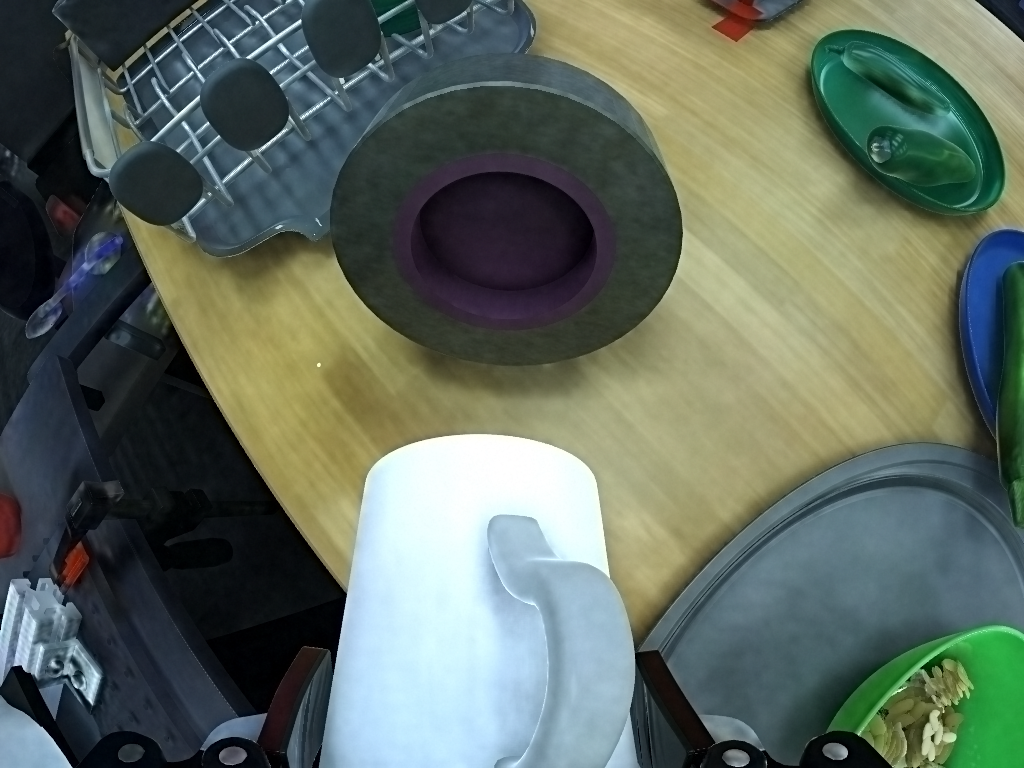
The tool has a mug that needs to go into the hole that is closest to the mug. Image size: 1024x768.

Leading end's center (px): (480, 495)
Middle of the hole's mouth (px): (502, 253)
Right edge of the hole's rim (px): (595, 265)
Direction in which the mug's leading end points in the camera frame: [-0.02, -0.78, 0.62]
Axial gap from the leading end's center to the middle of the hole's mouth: 83.0 mm
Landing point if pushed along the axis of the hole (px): (502, 289)
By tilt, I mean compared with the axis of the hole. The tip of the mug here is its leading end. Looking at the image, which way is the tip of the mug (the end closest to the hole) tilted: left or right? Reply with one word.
left
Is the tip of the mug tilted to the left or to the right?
The tip is tilted to the left.
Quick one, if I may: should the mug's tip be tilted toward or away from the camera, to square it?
Toward
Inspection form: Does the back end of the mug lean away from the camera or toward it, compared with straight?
The back end leans 2° toward the camera.
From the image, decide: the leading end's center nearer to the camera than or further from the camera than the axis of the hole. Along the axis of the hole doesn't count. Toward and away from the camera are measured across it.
Further
